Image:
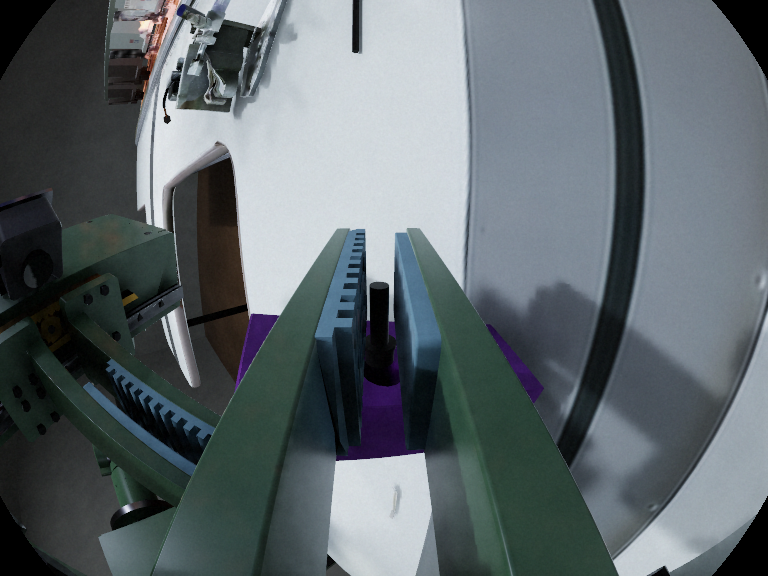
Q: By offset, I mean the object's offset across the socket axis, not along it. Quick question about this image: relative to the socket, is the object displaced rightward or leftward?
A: It's displaced leftward.
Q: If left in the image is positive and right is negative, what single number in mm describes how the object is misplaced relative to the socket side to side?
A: +1.7 mm
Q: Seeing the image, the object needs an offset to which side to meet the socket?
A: The right
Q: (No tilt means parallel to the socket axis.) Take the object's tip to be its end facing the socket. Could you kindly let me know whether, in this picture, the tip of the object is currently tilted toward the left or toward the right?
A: The tip is tilted toward the right.
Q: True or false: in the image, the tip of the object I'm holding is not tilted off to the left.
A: True
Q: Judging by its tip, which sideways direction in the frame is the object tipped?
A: Right
